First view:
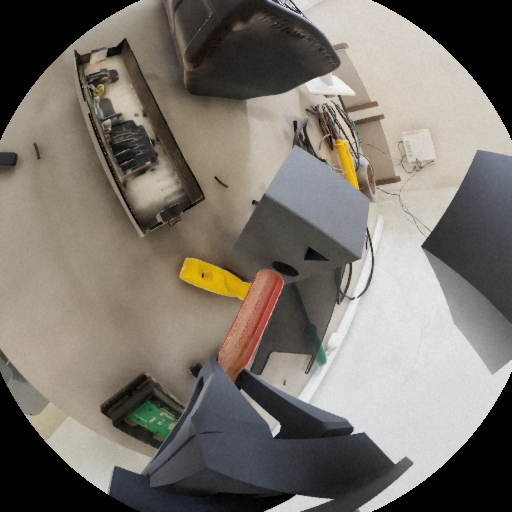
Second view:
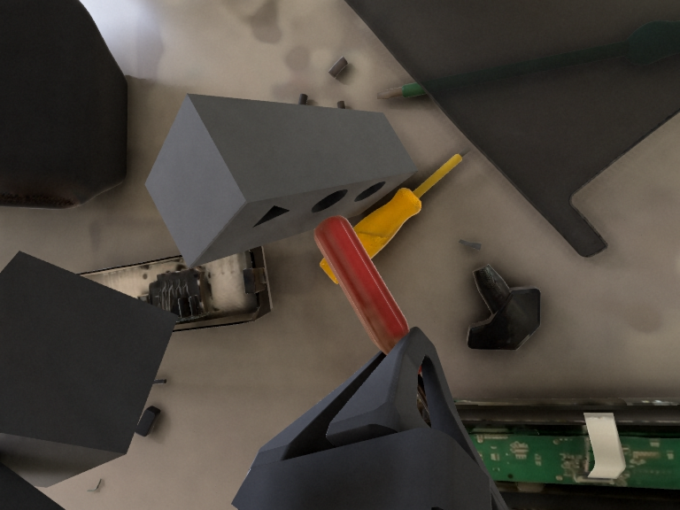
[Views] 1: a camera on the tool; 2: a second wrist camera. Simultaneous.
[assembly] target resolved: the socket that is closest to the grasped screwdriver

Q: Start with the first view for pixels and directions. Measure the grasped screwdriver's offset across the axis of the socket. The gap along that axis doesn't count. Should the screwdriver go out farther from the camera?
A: Yes
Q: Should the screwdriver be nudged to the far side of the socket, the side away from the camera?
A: Yes
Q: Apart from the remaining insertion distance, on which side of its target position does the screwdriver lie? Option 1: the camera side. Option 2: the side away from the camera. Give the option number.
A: 1
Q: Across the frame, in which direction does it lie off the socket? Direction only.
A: left
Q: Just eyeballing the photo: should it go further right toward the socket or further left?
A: It should go further right.
